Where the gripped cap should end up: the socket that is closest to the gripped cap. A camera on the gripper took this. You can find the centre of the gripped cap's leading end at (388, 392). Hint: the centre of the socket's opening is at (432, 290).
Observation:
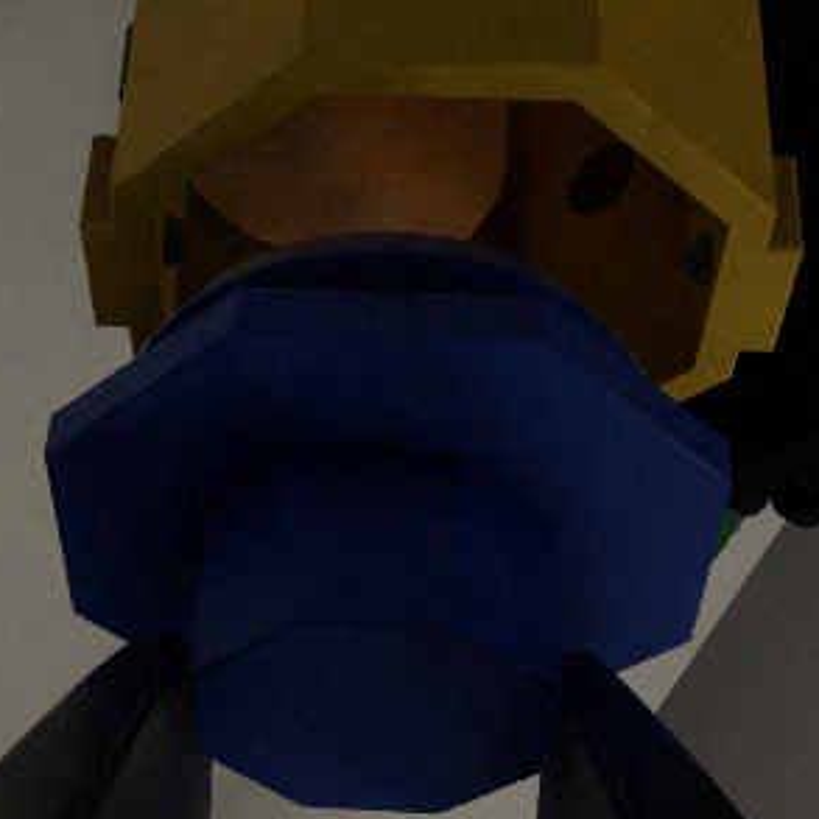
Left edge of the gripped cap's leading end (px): (150, 383)
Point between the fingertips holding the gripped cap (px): (373, 602)
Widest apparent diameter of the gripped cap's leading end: 481 px
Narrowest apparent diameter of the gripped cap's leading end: 310 px
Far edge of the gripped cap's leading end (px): (384, 533)
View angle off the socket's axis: 51 deg
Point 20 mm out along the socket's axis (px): (424, 522)
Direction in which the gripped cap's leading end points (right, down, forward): [0.08, -0.79, 0.60]
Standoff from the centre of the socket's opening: 3.8 mm
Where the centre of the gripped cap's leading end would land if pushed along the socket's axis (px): (390, 351)
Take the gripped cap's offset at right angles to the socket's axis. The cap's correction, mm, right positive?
2.9 mm
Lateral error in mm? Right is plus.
-2.9 mm
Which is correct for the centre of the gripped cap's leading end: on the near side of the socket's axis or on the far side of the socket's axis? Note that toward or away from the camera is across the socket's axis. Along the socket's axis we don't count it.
Far side
